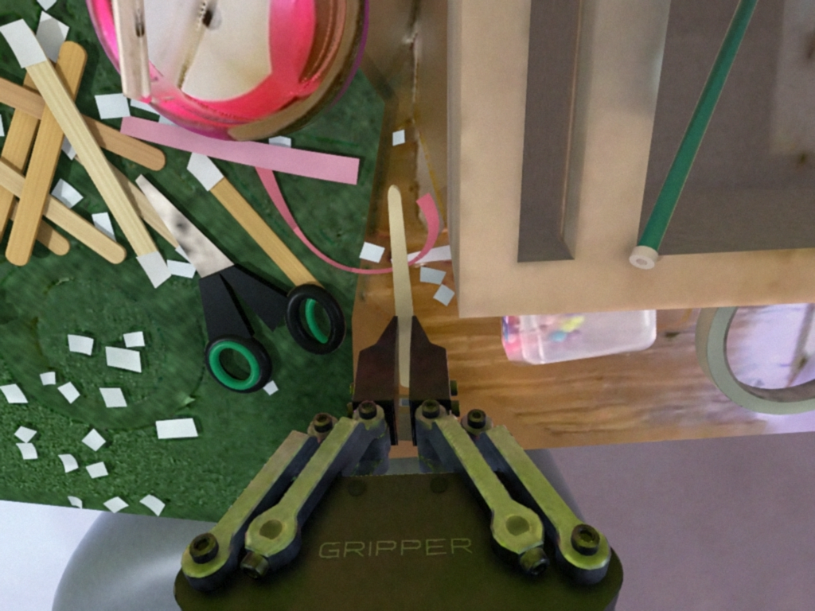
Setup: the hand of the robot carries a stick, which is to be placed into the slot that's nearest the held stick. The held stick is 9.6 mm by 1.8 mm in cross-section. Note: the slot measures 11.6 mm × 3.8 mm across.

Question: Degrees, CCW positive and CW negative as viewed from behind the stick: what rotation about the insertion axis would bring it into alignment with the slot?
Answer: -5.7°
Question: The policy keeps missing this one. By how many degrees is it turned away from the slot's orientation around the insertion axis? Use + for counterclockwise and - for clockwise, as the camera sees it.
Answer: 5.7°
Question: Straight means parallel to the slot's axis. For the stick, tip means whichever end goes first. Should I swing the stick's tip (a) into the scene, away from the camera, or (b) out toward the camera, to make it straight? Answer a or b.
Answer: a
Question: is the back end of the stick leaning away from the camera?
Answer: yes
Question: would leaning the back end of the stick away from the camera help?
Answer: no
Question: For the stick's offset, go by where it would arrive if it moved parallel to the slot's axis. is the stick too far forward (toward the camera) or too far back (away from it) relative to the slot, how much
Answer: too far back, 2 mm
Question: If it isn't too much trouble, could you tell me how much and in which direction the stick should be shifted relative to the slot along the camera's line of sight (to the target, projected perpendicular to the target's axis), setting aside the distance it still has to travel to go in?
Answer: 2 mm toward the camera
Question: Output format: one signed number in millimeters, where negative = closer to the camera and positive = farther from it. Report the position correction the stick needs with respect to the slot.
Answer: -2
